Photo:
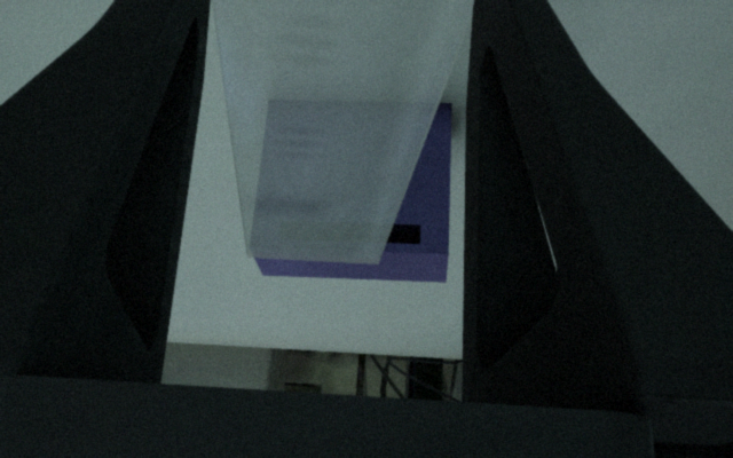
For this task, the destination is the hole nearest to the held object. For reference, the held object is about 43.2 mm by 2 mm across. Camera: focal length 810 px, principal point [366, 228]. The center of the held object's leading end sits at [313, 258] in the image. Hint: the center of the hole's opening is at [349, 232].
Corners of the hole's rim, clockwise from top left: [281, 220], [420, 224], [420, 244], [278, 239]
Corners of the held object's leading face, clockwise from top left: [247, 251], [378, 258], [378, 264], [247, 257]
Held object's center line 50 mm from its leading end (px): [319, 202]
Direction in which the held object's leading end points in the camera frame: [-0.10, 0.33, 0.94]
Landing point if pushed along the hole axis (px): [315, 265]
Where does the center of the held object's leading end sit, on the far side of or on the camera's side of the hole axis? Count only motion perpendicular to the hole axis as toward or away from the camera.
Camera's side
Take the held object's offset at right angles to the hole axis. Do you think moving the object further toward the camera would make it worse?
Yes
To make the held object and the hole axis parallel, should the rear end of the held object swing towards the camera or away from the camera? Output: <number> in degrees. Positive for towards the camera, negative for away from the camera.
-7
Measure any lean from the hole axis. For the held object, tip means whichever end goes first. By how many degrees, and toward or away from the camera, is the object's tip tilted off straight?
7 degrees, away from the camera.
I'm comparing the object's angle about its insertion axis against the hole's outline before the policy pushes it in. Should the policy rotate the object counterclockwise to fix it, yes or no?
No.
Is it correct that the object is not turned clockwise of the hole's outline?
Yes
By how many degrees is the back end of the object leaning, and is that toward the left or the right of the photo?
8°, toward the right.
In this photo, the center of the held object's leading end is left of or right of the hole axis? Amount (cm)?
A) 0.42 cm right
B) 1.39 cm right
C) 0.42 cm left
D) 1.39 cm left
D
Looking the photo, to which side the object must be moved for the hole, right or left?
Right
